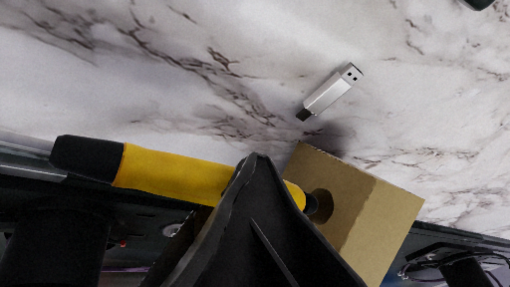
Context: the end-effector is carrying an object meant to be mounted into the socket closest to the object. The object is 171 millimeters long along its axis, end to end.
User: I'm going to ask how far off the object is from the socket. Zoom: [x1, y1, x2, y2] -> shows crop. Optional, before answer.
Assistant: [270, 160, 370, 260]
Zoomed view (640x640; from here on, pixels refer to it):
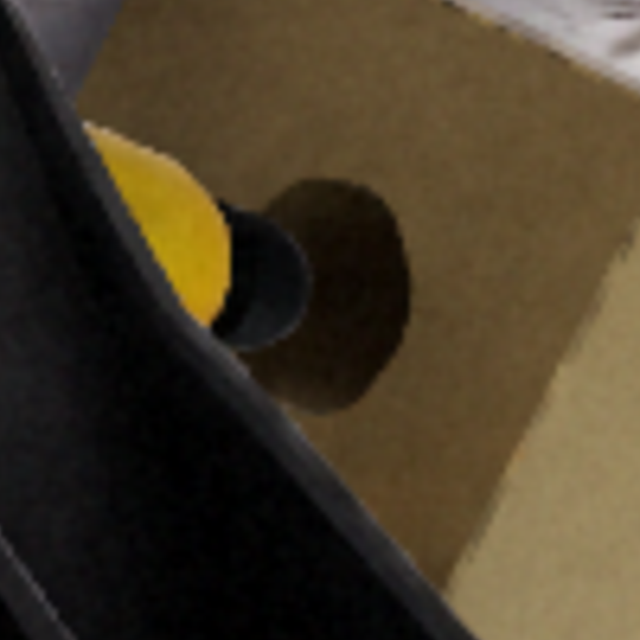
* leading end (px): [276, 287]
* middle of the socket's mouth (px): [315, 293]
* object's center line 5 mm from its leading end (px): [236, 279]
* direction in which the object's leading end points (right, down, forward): [0.80, 0.27, 0.54]
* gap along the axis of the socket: 13 mm
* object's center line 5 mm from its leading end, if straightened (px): [236, 276]
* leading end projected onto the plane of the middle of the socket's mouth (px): [372, 314]

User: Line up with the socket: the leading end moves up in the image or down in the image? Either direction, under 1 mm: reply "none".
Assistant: none

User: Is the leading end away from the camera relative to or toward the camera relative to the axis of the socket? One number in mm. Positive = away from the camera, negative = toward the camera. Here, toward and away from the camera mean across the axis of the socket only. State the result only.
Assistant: -7

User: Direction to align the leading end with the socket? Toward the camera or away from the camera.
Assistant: away
